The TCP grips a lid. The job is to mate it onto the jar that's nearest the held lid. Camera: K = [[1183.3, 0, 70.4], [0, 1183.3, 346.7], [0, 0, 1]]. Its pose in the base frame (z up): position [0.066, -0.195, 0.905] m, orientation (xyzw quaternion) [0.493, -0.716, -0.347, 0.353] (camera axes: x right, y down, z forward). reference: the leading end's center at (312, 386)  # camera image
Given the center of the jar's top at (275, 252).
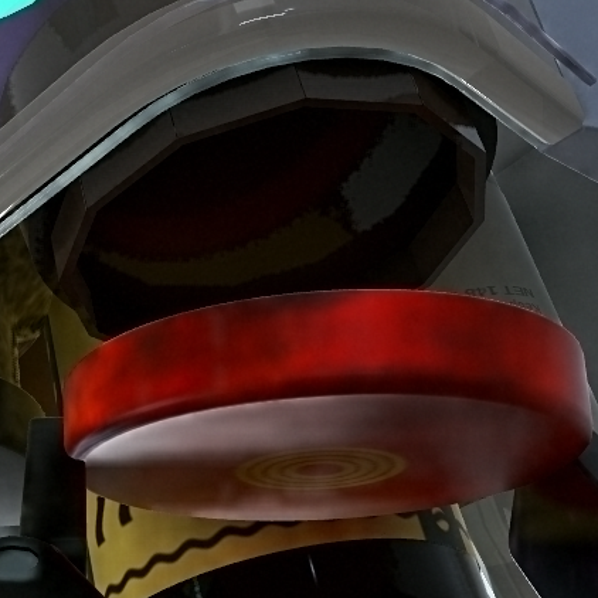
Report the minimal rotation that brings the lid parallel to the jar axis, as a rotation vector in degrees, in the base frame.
[12, 8, 0]

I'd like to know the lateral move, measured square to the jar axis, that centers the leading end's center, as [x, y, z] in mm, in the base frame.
[4.4, -0.3, 0.0]

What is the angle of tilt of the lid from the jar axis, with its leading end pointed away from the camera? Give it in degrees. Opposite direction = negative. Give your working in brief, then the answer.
If it were straight, the lid would be seen about 64° from end-on
It's seen about 72° from end-on
Its tail end leans 72 - 64 = 8° farther from the camera, so its leading end points closer to the camera
Answer: -8

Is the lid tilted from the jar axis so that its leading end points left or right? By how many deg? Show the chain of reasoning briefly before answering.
Leading end at (312, 386)
10 mm back along its center line: (319, 462)
If it were straight, that would be at (334, 455)
The difference has a component of 16.8 px left
At about 8.18 px/mm, that's 16.8 / 8.18 = 2.1 mm
Its tail end leans asin(2.1 / 10) = 12° that way, so its leading end points right
Answer: 12° right

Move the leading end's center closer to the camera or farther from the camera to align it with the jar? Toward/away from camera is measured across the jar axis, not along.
closer

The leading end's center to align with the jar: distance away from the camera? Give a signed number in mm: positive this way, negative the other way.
-4.4

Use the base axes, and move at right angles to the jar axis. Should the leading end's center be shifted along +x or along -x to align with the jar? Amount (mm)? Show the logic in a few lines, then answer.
Move right ≈ 0.4 mm, along [0.04, -1.00, 0.00]
Move farther from the camera ≈ -4.4 mm, along [-1.00, -0.04, 0.00]
x: 0.4 × 0.04 + -4.4 × -1.0 = 4.4 mm
Answer: 4.4 mm +x

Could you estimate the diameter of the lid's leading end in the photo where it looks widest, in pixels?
520

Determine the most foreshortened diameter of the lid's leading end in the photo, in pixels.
162

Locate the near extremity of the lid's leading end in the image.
(274, 292)

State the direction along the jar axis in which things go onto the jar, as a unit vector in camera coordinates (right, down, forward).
[-0.16, -0.84, 0.51]

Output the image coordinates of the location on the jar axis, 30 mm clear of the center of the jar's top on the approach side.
(337, 454)

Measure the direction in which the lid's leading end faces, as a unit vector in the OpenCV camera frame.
[0.00, -0.94, 0.35]

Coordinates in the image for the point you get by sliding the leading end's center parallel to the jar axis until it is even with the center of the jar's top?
(277, 270)

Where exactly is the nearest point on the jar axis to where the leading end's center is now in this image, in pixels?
(311, 370)
